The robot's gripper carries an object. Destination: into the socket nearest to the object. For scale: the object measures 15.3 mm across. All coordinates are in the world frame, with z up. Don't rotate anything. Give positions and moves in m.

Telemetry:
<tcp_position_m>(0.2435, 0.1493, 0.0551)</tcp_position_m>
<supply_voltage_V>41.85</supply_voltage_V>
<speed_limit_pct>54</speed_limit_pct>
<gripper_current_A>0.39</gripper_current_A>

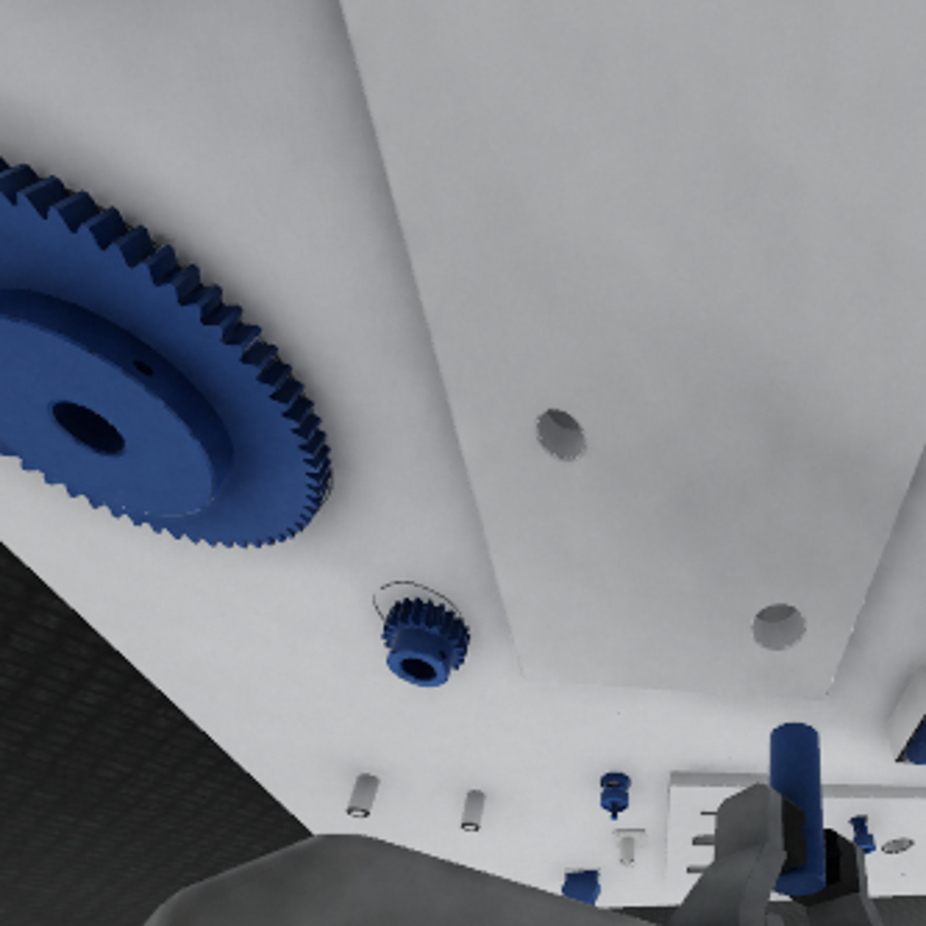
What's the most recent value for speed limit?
54%
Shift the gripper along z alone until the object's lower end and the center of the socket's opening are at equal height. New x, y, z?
(0.2435, 0.1493, 0.0202)
